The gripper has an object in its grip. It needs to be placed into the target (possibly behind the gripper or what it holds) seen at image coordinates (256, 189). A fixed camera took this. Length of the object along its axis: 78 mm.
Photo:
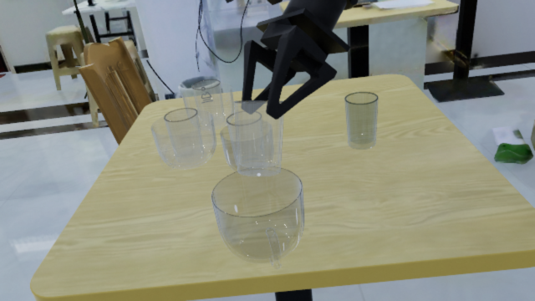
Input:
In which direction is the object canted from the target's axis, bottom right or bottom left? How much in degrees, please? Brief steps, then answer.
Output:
Bottom at (259, 172)
50 mm back along its center line: (259, 127)
If it were straight, that would be at (253, 131)
The difference has a component of 6.8 px right
At about 0.95 px/mm, that's 6.8 / 0.95 = 7.2 mm
Its back end leans asin(7.2 / 50) = 8° that way, so its bottom points left
Answer: Left, 8°

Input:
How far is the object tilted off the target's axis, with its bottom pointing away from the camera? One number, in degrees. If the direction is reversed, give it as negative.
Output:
-20
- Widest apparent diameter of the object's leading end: 42 px
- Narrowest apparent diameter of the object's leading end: 8 px
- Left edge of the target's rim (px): (212, 196)
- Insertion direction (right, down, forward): [0.11, 0.88, 0.46]
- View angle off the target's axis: 57°
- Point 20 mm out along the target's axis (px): (254, 174)
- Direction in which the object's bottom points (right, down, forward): [0.00, 0.99, 0.13]
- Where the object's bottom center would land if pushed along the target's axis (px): (261, 187)
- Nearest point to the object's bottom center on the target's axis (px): (254, 174)
